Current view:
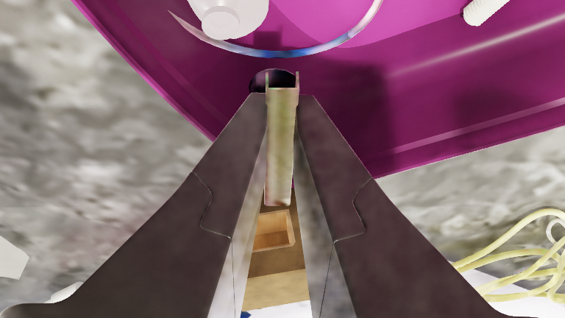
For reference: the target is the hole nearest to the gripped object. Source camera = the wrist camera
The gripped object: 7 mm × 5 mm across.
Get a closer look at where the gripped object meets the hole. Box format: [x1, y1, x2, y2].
[190, 110, 350, 270]
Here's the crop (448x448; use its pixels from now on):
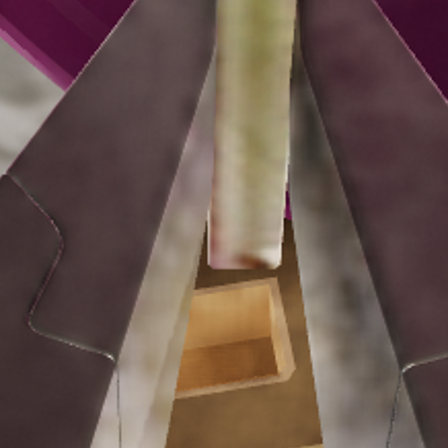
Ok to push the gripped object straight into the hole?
Not yet. Swing the gripped object's back end 3° left and 2° away from the camera, pivoting on its leading end. Turn it 9° counterclockwise, as seen from its back end. Move the gripped object 0.3 cm left and 0.6 cm towards the camera. Then guide it straight in.
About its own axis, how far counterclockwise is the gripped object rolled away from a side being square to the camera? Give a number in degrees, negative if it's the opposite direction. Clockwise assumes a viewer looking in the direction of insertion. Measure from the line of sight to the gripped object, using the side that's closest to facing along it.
3
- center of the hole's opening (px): (216, 338)
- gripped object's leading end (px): (243, 246)
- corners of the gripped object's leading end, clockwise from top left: (207, 224), (279, 224), (280, 268), (207, 268)
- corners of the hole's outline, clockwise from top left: (147, 303), (269, 284), (287, 373), (162, 394)
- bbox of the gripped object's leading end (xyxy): [207, 224, 280, 268]
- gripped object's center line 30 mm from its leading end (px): (252, 63)
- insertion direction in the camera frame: [0.02, 0.59, 0.81]
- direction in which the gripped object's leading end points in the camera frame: [-0.03, 0.56, 0.83]
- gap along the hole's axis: 0.8 cm
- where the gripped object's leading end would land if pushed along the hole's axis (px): (246, 287)
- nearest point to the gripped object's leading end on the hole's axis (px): (213, 298)
